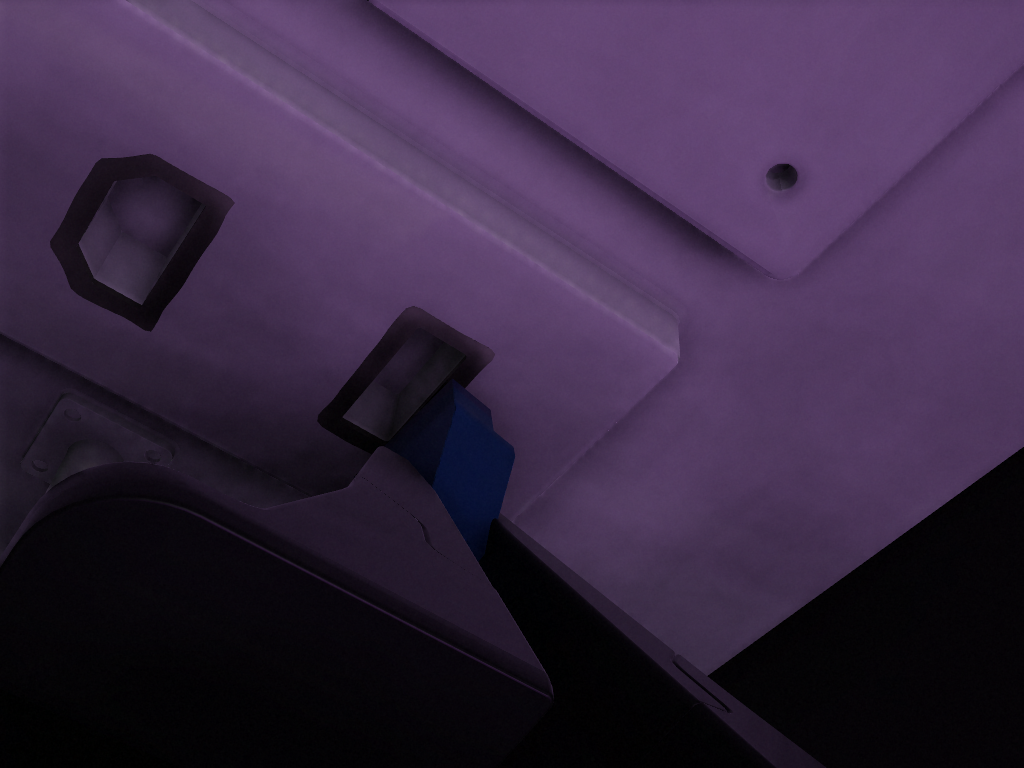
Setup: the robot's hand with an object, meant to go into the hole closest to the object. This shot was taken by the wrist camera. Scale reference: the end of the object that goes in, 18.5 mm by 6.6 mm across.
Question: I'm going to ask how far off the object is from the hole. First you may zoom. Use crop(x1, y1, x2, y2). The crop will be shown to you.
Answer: crop(260, 280, 520, 540)
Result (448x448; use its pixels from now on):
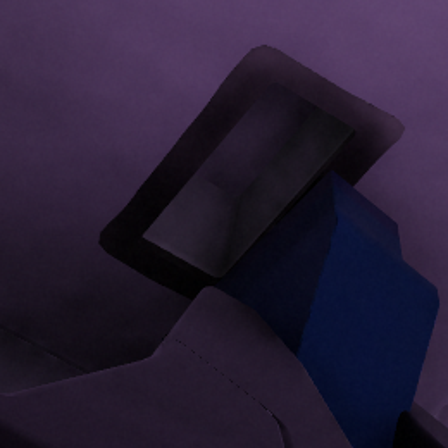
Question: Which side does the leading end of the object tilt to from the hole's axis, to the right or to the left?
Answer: Left
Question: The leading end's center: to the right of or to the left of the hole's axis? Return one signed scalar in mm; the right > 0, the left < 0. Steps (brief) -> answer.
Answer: Leading end at [278, 282], hole at [244, 188]
Gap along the axis ≈ 5.5 mm
Pushed straight in, it lands at [287, 232]
Its miss has a component of 51.1 px to the right
Scale that way ≈ 13.51 px/mm
Offset = 51.1 / 13.51 = 3.8 mm
=> +3.8
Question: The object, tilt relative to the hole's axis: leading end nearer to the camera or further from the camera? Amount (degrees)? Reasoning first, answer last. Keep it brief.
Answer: Leading end at [278, 282]
10 mm back along its center line: [281, 352]
If it were straight, that would be at [260, 378]
The difference has a component of 25.3 px nearer to the camera
At about 10.42 px/mm, that's 25.3 / 10.42 = 2.4 mm
Its back end leans asin(2.4 / 10) = 14° that way, so its leading end points further from the camera
=> Further, 14°
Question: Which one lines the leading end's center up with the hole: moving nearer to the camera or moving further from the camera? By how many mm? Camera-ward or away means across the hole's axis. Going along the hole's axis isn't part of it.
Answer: Nearer, 3.5 mm
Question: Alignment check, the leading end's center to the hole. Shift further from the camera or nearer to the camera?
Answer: Nearer
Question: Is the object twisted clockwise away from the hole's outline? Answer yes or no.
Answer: Yes
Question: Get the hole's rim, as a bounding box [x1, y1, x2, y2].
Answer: [133, 78, 360, 289]
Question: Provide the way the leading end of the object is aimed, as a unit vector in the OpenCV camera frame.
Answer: [-0.09, -0.44, 0.89]
